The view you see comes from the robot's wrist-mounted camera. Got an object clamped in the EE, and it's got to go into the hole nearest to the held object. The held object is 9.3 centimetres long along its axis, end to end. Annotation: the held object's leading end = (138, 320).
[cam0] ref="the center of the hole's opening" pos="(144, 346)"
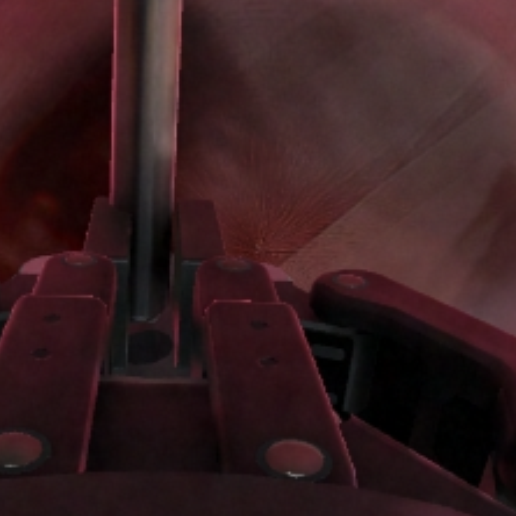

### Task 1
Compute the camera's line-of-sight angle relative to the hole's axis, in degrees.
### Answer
53°

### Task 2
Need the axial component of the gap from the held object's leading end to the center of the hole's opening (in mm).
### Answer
13.4 mm

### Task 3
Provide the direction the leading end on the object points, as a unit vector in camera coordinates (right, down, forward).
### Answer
[-0.03, 0.92, 0.39]

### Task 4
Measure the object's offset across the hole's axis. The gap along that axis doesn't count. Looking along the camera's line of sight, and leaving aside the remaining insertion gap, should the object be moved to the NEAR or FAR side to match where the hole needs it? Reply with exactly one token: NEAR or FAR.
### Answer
FAR

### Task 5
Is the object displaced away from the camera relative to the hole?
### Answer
No

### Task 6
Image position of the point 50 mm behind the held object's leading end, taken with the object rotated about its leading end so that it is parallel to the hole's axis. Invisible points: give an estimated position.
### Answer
(109, 106)

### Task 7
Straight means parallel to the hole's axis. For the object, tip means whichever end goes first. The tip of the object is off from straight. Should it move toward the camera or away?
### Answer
away

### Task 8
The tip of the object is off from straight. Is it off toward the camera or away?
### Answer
toward

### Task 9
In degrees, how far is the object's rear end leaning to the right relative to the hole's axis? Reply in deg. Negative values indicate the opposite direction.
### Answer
+9

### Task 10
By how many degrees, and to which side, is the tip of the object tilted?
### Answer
9° to the left

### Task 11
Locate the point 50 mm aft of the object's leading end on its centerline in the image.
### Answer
(145, 94)

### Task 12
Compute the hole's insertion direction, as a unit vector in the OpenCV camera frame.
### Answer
[0.10, 0.84, 0.54]

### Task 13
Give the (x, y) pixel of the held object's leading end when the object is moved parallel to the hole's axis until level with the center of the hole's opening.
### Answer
(144, 367)
